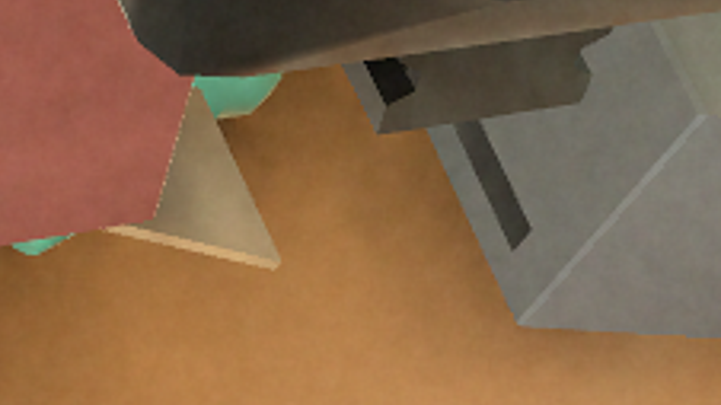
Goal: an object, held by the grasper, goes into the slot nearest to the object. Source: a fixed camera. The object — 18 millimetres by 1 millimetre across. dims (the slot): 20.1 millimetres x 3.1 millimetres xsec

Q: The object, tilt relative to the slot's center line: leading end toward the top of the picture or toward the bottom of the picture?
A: Down
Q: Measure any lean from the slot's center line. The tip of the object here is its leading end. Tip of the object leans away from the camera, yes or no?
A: Yes
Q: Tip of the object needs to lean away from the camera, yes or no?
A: No
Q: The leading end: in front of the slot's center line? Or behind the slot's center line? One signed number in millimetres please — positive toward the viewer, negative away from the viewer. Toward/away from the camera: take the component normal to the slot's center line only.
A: -1.8
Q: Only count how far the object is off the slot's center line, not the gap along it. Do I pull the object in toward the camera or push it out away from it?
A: Pull it in toward the camera, 1.8 mm.
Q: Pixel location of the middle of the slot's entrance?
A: (479, 151)
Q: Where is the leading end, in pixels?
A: (236, 177)
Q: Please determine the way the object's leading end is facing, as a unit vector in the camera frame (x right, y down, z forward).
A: [0.47, 0.11, 0.88]
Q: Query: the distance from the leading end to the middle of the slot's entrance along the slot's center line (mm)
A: 22.7
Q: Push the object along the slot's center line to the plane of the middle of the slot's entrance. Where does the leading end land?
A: (461, 202)
